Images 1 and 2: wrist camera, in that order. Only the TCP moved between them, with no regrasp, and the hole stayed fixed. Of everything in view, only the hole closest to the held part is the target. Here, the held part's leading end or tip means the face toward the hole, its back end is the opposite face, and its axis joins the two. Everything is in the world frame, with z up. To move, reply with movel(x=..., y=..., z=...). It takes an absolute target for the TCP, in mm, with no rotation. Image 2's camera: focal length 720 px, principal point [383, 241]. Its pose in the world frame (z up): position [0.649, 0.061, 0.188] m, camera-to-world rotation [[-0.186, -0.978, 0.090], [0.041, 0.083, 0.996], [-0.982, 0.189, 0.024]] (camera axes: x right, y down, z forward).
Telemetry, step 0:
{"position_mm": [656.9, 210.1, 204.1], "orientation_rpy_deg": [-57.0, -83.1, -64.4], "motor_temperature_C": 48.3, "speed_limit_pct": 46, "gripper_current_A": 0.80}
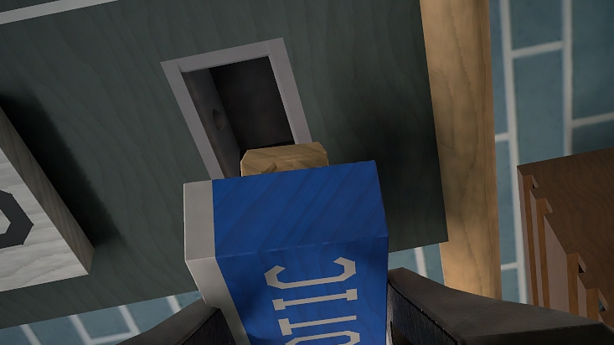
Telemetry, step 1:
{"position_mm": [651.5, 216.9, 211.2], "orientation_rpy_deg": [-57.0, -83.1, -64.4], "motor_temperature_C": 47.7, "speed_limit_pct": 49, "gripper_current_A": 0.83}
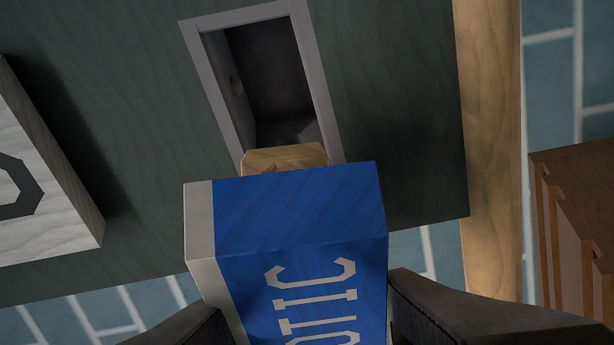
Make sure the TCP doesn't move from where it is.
movel(x=651.5, y=216.9, z=211.2)
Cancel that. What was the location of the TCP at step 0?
[656.9, 210.1, 204.1]
